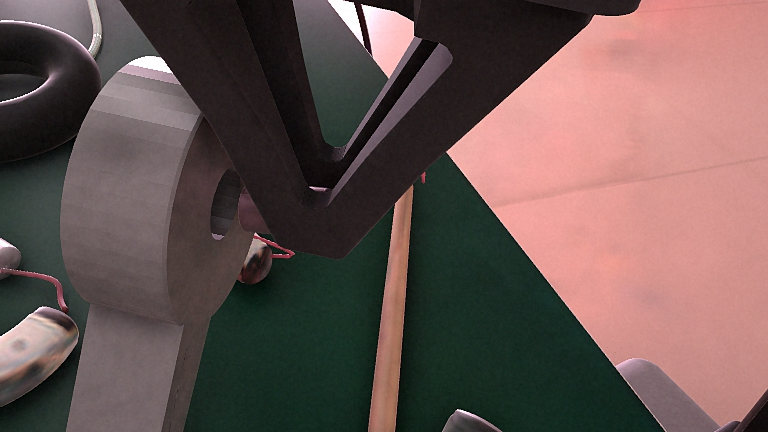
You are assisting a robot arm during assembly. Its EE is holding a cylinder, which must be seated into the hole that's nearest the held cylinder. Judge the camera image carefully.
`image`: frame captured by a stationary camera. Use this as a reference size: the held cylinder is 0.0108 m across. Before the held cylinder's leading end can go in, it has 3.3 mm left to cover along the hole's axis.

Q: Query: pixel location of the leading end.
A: [247, 206]

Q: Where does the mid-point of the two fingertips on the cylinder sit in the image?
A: [317, 230]

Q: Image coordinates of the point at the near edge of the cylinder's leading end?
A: [237, 204]

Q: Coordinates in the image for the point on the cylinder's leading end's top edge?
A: [250, 180]

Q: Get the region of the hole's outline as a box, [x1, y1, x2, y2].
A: [210, 166, 240, 240]

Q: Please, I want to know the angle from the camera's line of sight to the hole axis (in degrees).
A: 71°

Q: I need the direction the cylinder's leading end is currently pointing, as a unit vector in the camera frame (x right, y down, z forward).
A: [-0.98, -0.09, 0.17]

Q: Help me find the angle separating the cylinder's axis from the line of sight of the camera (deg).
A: 68°

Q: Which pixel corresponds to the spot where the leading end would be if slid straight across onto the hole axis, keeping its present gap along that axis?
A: [241, 206]

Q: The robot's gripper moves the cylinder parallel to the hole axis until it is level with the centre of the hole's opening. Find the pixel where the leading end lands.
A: [232, 203]

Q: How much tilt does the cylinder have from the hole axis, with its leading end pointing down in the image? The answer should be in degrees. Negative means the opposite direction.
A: 7

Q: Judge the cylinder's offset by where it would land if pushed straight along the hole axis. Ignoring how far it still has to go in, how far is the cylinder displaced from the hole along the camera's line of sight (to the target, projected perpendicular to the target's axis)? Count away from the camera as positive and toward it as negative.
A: +4 mm

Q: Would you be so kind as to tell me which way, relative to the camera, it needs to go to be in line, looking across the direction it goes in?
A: Toward the camera

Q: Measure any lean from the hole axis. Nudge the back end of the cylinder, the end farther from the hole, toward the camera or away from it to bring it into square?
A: Away from it

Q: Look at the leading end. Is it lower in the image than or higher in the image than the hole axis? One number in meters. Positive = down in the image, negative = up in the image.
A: 0.000

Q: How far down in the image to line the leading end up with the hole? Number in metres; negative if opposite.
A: 0.000
